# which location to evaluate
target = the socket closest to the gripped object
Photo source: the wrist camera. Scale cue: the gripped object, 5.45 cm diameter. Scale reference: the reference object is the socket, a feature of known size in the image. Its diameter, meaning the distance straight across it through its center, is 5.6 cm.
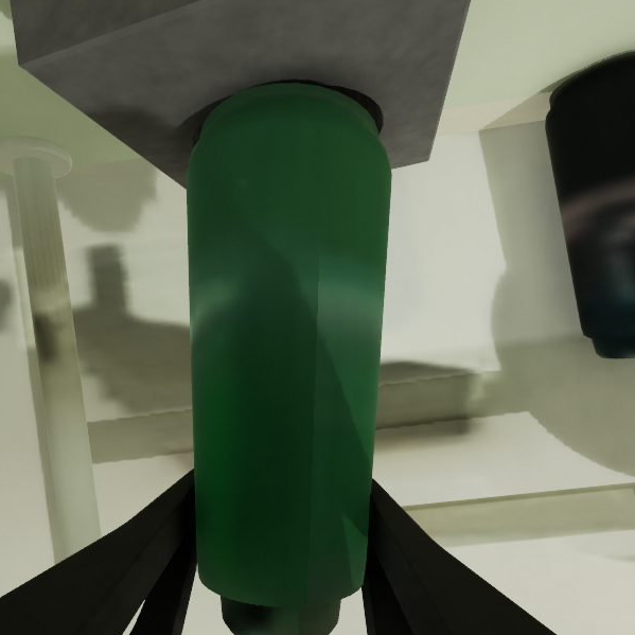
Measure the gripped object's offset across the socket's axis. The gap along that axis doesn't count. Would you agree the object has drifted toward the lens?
Yes

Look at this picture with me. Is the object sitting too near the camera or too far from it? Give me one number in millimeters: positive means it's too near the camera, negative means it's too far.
+7.7 mm

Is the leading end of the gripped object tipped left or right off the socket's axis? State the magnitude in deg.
8° right

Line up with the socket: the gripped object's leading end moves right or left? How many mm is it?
0.5 mm left

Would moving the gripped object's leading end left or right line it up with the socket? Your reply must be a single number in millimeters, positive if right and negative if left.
-0.5

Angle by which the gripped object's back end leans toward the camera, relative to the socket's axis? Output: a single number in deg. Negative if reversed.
10
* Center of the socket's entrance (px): (286, 144)
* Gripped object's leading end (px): (288, 150)
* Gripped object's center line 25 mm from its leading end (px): (287, 235)
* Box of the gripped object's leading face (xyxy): [200, 83, 379, 195]
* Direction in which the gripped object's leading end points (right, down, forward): [0.02, -0.99, 0.16]
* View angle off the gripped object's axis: 56°
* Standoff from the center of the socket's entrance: 5.4 mm
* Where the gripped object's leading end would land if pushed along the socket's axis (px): (286, 131)
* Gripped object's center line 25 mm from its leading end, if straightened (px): (300, 240)
